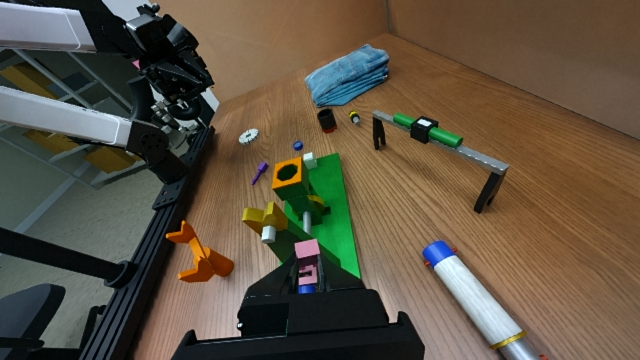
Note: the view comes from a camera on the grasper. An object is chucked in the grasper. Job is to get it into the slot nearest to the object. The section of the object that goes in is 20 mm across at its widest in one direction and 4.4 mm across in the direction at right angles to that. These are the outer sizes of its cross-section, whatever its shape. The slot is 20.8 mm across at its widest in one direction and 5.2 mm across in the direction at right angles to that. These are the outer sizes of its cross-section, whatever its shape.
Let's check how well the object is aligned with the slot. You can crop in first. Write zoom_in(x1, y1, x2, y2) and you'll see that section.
zoom_in(250, 200, 350, 300)
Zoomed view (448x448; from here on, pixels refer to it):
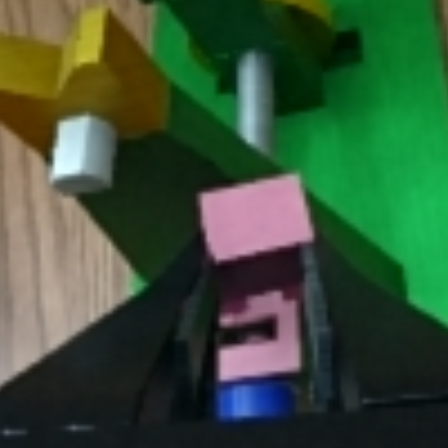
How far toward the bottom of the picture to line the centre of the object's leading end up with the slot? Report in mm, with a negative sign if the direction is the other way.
2
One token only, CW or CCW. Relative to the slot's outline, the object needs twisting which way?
CW
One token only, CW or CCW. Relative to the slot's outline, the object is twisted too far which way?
CCW
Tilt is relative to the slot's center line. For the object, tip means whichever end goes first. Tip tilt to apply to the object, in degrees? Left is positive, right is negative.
-18°
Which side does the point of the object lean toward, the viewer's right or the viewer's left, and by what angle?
The viewer's left, 18°
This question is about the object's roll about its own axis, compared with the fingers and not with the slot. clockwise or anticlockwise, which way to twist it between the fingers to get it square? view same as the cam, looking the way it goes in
clockwise
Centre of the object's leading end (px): (264, 301)
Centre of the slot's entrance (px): (236, 334)
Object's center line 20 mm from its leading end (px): (261, 266)
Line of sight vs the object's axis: 20°
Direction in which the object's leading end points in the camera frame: [0.00, 0.69, 0.73]
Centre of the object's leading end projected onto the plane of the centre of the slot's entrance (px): (287, 321)
